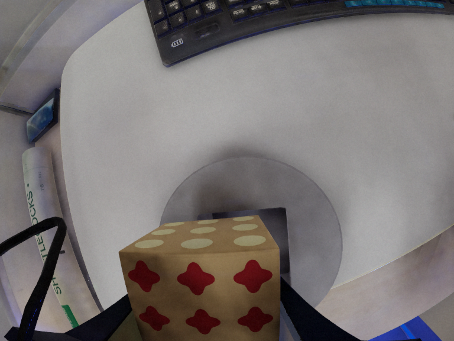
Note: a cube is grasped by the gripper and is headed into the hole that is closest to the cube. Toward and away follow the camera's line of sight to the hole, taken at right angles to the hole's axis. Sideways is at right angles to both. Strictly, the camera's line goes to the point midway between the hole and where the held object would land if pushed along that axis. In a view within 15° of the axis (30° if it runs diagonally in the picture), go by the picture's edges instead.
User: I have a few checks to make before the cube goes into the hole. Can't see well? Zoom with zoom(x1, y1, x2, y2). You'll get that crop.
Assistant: zoom(80, 91, 330, 341)
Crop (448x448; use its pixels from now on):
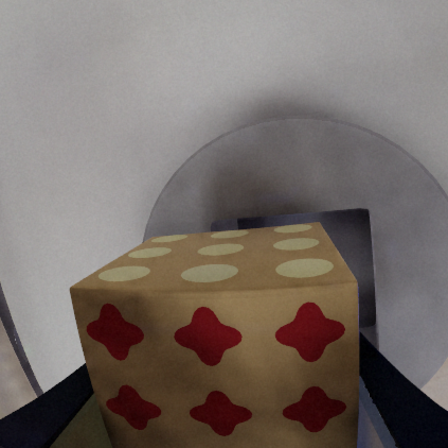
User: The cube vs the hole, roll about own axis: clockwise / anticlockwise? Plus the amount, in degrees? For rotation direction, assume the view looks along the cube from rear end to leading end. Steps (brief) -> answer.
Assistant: Across its leading end, its midline runs from (163, 311) to (326, 300)
Matched to the hole, that would run from (163, 312) to (326, 299)
So it's rolled about 1° clockwise
Final answer: Clockwise, 1 degree
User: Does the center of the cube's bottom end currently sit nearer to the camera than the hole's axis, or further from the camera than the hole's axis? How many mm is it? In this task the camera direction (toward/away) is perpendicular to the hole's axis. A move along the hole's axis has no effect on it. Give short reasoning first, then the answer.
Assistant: Leading end at (242, 308), hole at (294, 294)
Gap along the axis ≈ 15.4 mm
Pushed straight in, it lands at (254, 294)
Its miss has a component of 21.7 px further from the camera
Scale that way ≈ 2.45 px/mm
Offset = 21.7 / 2.45 = 8.9 mm
Final answer: Further, 8.9 mm
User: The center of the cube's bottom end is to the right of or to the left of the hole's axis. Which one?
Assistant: Left
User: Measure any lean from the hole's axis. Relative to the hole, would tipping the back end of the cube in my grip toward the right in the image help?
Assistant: No
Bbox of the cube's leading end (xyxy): [151, 220, 330, 377]
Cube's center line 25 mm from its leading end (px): (235, 343)
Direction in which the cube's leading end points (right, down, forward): [0.03, 0.03, 1.00]
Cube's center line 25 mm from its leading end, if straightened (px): (216, 338)
